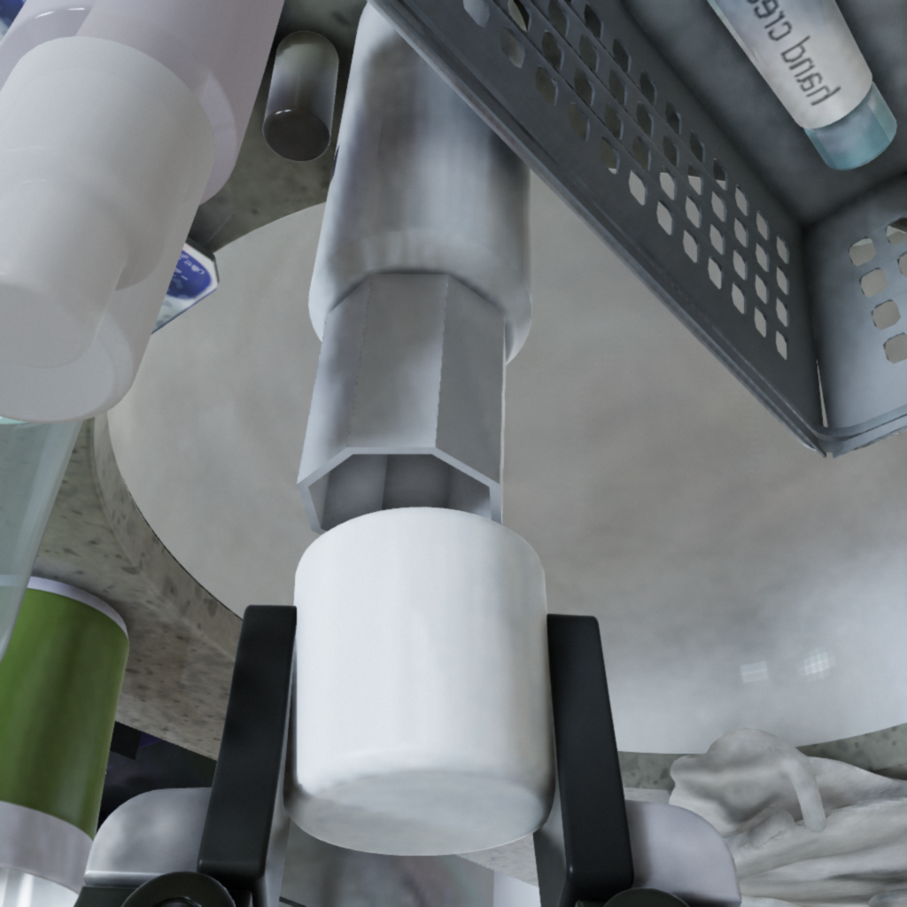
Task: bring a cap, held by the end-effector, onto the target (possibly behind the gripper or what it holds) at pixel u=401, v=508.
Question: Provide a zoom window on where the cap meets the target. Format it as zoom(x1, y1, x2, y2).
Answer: zoom(160, 380, 680, 900)
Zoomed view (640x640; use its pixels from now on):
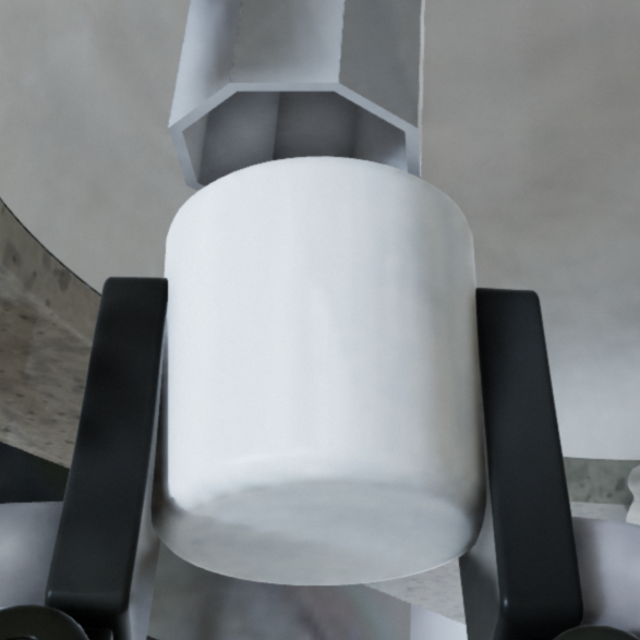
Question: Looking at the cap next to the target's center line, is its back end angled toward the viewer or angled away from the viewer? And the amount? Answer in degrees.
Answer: toward, 1°
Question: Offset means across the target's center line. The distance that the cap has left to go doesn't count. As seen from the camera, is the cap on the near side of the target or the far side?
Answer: far
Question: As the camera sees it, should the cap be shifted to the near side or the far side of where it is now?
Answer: the near side
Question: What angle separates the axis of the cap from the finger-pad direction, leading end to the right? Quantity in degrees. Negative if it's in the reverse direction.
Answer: -1
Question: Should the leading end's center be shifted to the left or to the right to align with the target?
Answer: left
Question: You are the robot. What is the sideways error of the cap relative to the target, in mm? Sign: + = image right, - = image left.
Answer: +3.3 mm
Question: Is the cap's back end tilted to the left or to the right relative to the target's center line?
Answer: right
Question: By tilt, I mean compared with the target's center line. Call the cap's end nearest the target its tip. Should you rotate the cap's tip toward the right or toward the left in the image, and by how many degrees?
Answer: Toward the right, 4°
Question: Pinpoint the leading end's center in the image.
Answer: [320, 235]
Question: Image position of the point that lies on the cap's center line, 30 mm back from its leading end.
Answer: [318, 495]
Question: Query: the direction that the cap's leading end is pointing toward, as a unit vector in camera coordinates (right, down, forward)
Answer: [-0.02, -0.78, 0.62]
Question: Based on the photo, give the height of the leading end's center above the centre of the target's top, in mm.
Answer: 4.4 mm
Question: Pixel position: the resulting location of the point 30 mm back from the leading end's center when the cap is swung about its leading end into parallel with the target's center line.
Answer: [299, 496]
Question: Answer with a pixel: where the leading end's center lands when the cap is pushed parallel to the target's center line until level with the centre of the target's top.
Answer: [322, 202]
